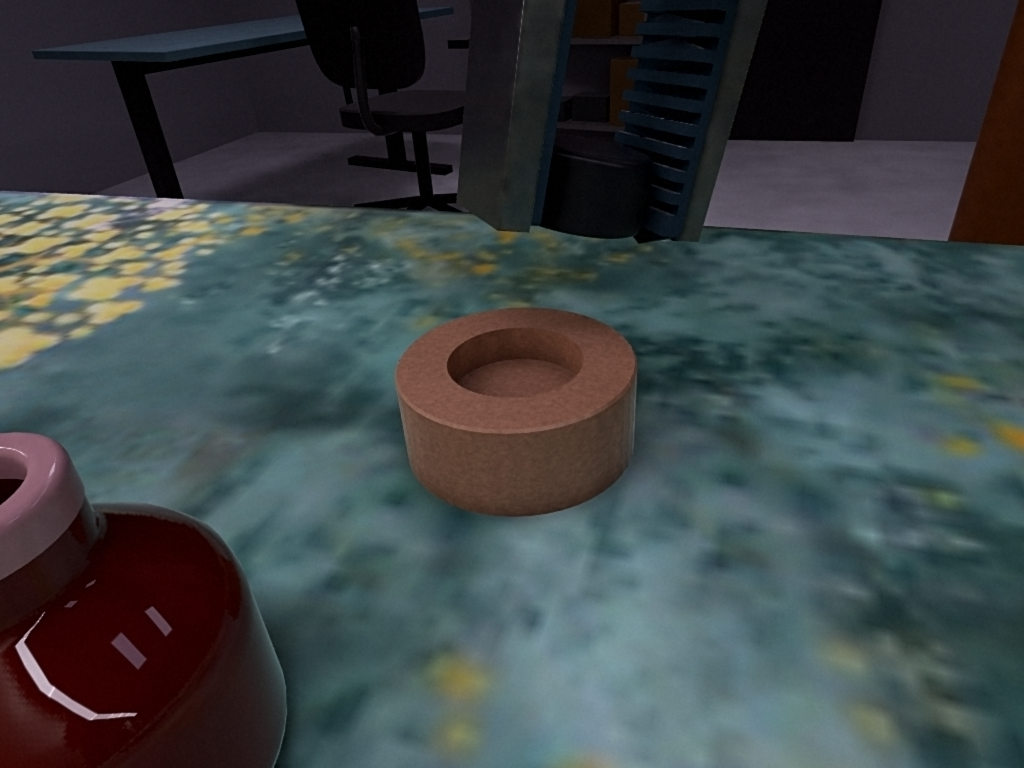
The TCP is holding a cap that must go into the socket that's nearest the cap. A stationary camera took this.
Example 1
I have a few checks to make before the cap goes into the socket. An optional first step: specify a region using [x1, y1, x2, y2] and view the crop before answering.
[410, 120, 800, 510]
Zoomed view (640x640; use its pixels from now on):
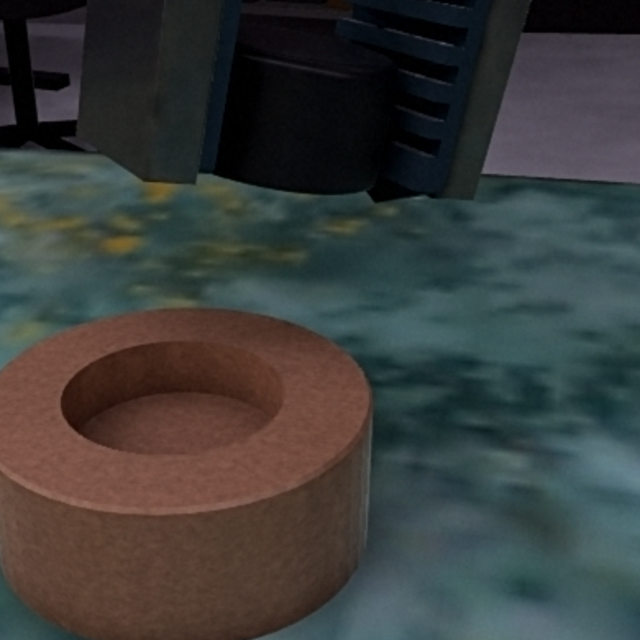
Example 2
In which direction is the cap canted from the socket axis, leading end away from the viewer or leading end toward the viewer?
toward
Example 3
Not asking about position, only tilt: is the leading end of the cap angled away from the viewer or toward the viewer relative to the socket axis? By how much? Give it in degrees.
toward, 5 deg
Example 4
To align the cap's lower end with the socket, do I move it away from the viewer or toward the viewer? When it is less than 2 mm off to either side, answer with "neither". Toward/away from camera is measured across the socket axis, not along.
toward
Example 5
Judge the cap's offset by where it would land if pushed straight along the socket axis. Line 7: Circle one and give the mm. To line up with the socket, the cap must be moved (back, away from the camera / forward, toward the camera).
Forward, toward the camera, 6.7 mm
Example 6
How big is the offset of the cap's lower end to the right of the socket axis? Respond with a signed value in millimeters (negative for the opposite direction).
+13.0
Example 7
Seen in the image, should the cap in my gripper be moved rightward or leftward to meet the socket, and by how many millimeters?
Leftward, 13.0 mm
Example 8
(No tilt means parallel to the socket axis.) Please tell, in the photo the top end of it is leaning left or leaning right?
right
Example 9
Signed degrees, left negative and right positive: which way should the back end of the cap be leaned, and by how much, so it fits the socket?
-13°
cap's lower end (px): (268,162)
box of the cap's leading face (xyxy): [163, 132, 375, 196]
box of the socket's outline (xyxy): [61, 340, 285, 455]
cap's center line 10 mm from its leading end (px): (286,77)
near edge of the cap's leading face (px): (277,191)
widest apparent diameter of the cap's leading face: 216 px
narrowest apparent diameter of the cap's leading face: 50 px
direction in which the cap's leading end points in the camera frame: [-0.16, 0.87, 0.46]
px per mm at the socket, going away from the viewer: 3.9
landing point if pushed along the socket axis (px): (270,364)
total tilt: 14 deg
